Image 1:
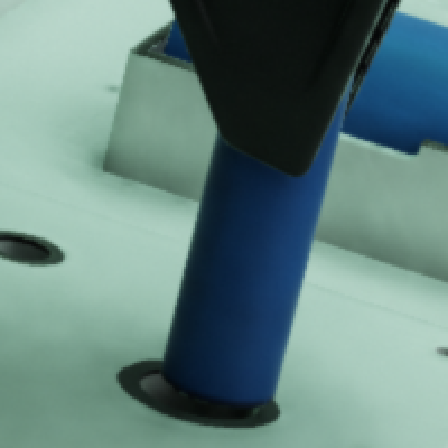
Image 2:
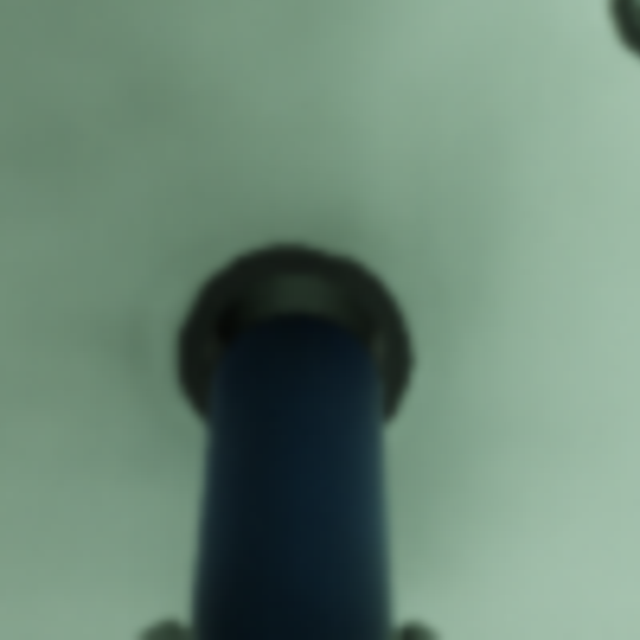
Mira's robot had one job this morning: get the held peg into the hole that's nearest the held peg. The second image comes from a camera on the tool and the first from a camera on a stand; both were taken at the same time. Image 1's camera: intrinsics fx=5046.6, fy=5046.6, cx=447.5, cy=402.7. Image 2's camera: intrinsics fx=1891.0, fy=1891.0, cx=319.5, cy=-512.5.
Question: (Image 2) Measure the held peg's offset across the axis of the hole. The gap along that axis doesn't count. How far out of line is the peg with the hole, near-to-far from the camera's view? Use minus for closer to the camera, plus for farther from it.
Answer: +2 mm

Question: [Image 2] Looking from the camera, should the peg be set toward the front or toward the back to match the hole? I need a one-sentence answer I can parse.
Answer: It should be set toward the front.

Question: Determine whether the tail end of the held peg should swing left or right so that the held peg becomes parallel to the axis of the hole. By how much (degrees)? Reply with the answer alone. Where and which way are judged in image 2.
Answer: 0°

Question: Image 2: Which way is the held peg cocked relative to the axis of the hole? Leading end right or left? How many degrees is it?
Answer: 0°
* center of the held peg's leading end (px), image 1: (216, 386)
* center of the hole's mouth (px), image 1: (200, 393)
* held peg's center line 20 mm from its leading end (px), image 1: (249, 250)
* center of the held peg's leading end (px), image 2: (296, 388)
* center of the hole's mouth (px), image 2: (295, 358)
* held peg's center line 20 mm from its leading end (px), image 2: (293, 533)
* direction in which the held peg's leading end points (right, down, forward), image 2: [0.00, -0.13, 0.99]
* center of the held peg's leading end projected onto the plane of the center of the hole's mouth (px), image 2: (296, 377)
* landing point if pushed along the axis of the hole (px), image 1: (214, 397)
